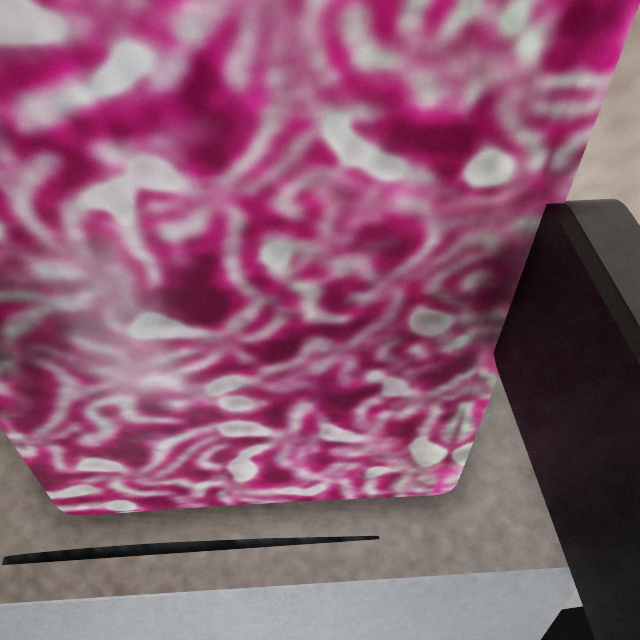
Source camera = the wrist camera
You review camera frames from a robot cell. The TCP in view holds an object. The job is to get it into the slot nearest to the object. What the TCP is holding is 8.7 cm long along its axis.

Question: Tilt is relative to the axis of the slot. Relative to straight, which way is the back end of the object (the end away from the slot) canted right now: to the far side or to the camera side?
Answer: Camera side
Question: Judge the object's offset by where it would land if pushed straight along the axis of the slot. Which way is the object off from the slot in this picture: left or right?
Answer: right
